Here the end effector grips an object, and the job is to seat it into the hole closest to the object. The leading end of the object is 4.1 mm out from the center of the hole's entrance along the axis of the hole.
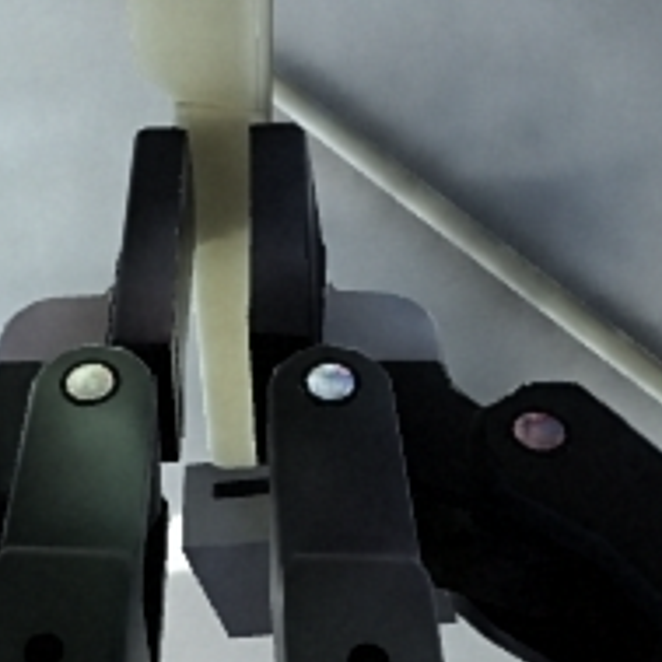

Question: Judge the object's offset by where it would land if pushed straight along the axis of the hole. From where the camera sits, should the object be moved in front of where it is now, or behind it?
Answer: in front

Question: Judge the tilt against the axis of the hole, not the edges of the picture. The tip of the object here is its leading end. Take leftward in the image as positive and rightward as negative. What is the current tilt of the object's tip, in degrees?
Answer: 11°

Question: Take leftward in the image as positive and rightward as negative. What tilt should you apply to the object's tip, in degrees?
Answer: -11°

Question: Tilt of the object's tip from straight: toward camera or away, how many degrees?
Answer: Away, 4°

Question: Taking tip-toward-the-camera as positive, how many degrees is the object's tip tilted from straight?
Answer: -4 degrees

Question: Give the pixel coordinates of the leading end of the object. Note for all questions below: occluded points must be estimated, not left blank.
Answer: (236, 462)

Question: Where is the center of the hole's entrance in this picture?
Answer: (242, 488)

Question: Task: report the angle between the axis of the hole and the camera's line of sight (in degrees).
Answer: 32 degrees

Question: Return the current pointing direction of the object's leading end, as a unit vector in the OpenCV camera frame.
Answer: [0.06, 0.67, 0.74]

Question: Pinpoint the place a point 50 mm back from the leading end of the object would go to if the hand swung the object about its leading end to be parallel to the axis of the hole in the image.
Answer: (156, 279)

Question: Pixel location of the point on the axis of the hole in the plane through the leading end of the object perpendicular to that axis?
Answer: (237, 476)

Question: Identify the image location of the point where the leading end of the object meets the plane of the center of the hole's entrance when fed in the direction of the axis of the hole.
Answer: (242, 474)
